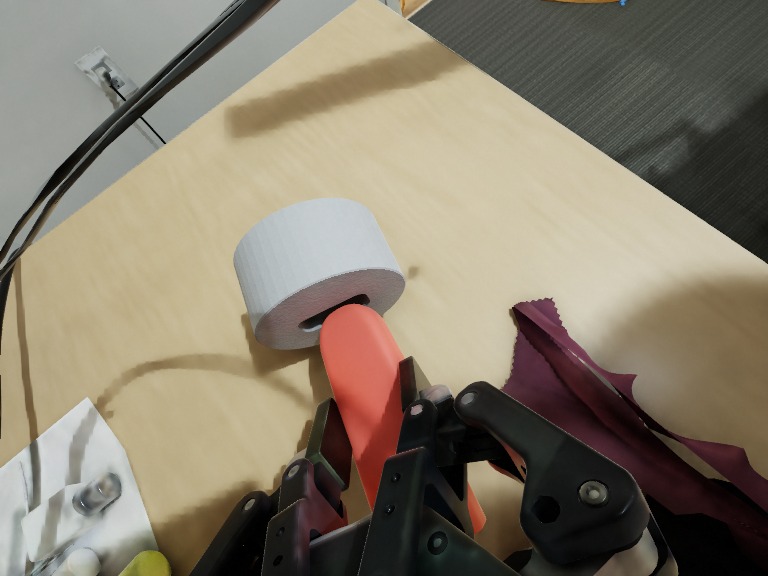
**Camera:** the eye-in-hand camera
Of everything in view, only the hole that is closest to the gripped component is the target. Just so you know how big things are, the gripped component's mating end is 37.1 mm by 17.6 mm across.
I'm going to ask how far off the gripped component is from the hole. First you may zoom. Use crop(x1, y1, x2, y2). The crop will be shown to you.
crop(250, 300, 460, 510)
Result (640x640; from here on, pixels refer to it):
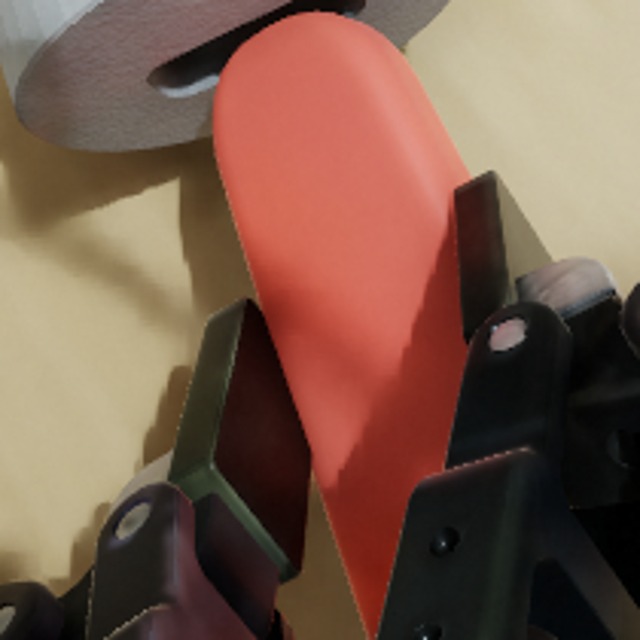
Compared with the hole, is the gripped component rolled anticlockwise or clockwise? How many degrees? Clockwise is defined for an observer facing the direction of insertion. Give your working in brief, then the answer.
Across its leading end, its midline runs from [239, 61] to [324, 7]
Matched to the hole, that would run from [233, 58] to [330, 11]
So it's rolled about 16° anticlockwise
Final answer: 16 degrees anticlockwise
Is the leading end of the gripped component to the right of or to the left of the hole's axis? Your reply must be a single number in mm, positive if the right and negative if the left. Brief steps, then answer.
Leading end at [281, 34], hole at [258, 41]
Gap along the axis ≈ 0.5 mm
Pushed straight in, it lands at [280, 32]
Its miss has a component of 23.7 px to the right
Scale that way ≈ 5.94 px/mm
Offset = 23.7 / 5.94 = 4.0 mm
Final answer: 4.0
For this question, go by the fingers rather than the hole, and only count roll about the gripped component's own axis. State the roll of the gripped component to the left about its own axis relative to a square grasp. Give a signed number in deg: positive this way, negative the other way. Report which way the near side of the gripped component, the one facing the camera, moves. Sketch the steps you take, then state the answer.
Across its leading end, its midline runs from [239, 61] to [324, 7]
Square in the fingers, that would run from [236, 60] to [328, 9]
So it's rolled about 7° to the left
Final answer: 7
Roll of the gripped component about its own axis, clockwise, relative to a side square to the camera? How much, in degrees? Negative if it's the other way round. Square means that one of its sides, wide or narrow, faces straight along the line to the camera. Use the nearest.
-25
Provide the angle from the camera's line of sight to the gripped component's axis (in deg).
69
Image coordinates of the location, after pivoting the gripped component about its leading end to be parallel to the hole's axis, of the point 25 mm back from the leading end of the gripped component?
[336, 167]
